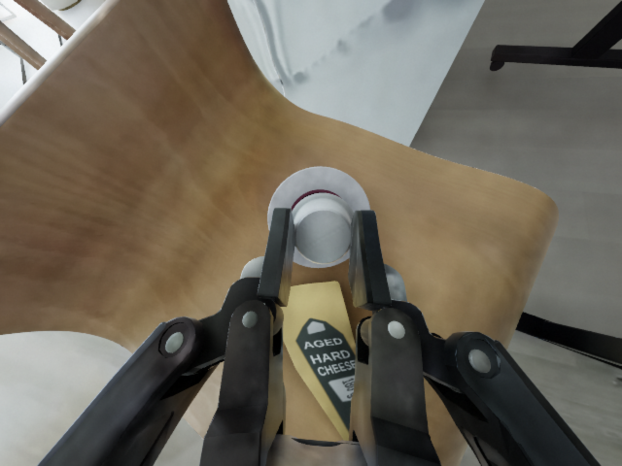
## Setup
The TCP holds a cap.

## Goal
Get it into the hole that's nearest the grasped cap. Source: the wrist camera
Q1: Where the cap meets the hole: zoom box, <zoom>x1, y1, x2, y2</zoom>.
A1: <zoom>250, 150, 380, 280</zoom>
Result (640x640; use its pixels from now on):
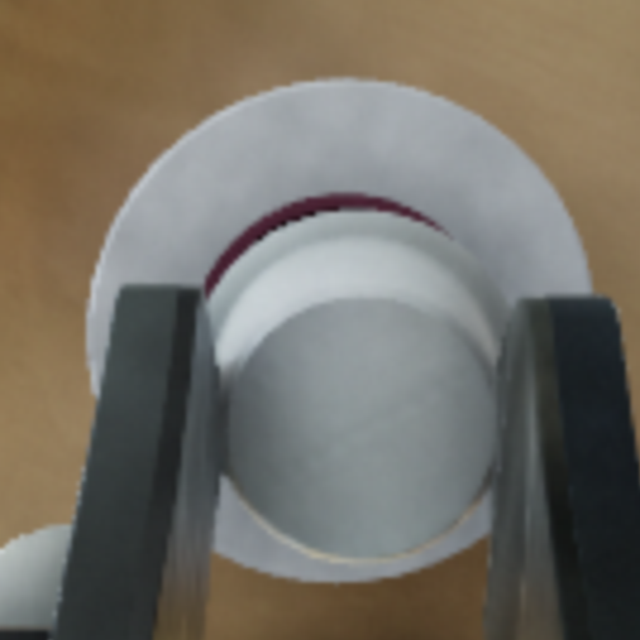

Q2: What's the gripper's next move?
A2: Tilt the cap's rear end 3.7° right and 2.3° toward the bottom of the picture, pivoting on its leading end. Shift the cap 1.7 mm toward the bottom of the picture. Then guide it straight in.
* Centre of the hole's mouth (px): [343, 352]
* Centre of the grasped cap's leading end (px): [355, 381]
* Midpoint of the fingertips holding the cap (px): [362, 333]
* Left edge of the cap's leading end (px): [190, 380]
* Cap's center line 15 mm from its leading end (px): [359, 412]
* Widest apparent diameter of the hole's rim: 280 px
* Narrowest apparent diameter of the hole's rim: 274 px
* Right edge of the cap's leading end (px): [523, 382]
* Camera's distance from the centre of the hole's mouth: 12.8 cm
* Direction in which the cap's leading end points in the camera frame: [0.03, -0.24, 0.97]

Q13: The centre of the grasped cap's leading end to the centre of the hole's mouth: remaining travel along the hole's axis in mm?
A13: Can't tell exactly from nearly end-on: roughly 15 to 29 mm. A look from the side would help.
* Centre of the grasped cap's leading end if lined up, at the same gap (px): [358, 395]
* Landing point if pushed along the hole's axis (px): [341, 340]
